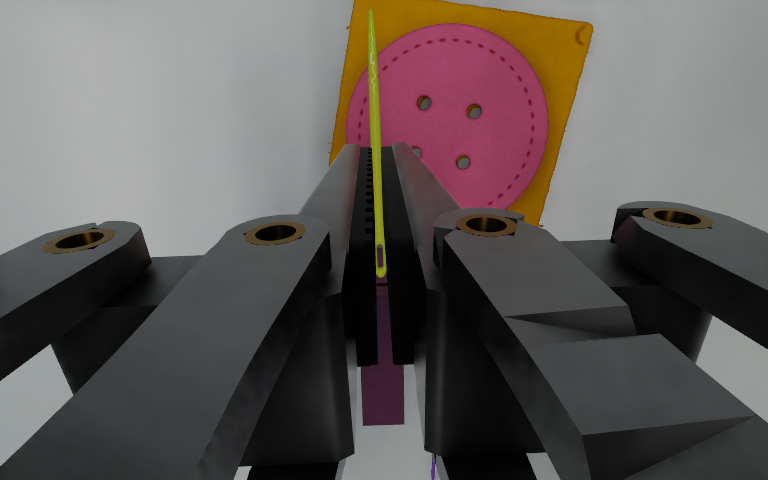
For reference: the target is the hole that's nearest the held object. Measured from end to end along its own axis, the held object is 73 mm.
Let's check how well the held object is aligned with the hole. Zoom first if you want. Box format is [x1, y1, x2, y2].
[310, 160, 460, 310]
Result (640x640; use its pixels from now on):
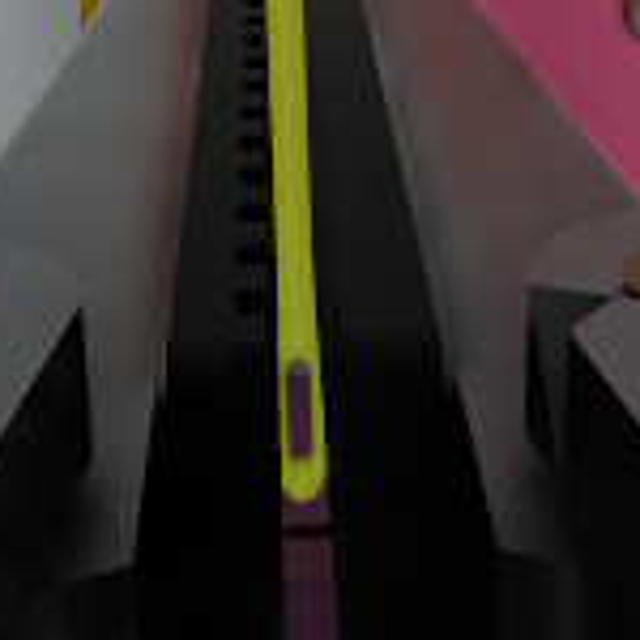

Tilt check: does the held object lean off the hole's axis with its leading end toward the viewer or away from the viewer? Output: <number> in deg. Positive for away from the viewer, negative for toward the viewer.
16

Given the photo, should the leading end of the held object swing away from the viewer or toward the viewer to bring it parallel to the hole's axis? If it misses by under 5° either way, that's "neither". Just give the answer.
Toward
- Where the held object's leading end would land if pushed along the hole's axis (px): [304, 559]
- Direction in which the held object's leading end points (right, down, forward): [0.03, 0.88, 0.48]
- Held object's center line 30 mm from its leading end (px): [287, 111]
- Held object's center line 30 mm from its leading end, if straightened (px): [291, 84]

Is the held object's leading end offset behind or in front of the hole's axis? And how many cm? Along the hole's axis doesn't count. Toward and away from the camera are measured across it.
In front, 0.6 cm

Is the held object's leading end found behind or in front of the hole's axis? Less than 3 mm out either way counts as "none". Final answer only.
In front
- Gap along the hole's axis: 0.5 cm
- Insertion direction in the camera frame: [0.02, 0.97, 0.22]
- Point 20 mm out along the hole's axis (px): [308, 276]

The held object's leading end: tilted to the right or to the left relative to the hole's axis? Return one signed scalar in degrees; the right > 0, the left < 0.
1
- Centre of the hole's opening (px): [314, 531]
